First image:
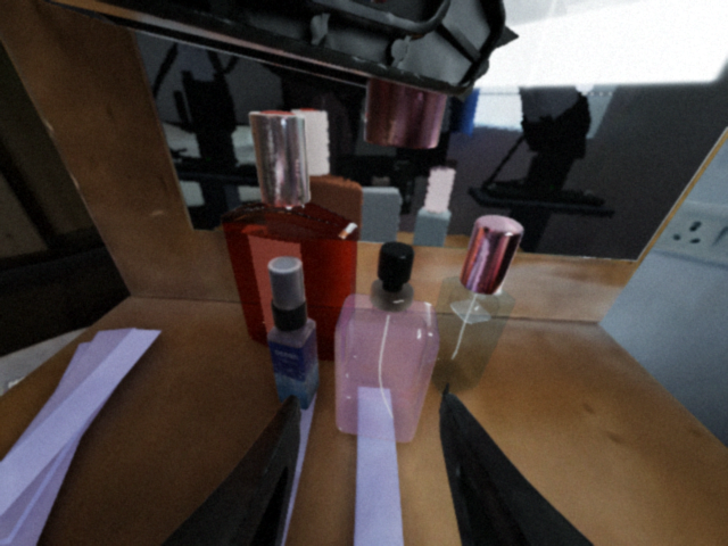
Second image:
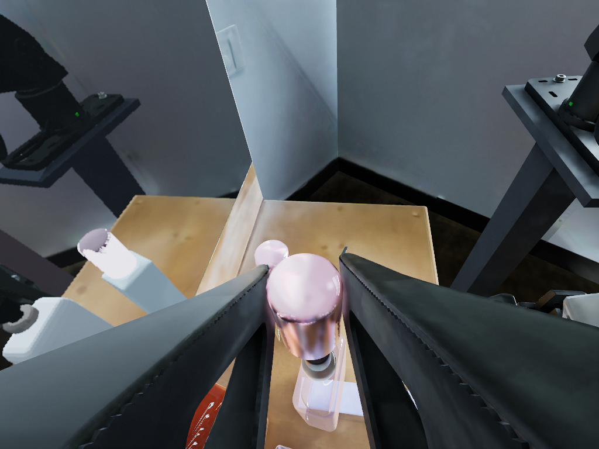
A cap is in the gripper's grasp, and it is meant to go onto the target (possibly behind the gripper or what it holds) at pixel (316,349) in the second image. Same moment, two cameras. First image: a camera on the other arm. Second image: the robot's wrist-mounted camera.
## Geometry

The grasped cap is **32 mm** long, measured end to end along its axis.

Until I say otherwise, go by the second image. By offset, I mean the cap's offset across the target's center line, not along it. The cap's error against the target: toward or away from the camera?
Toward
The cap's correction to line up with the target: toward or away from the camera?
Away
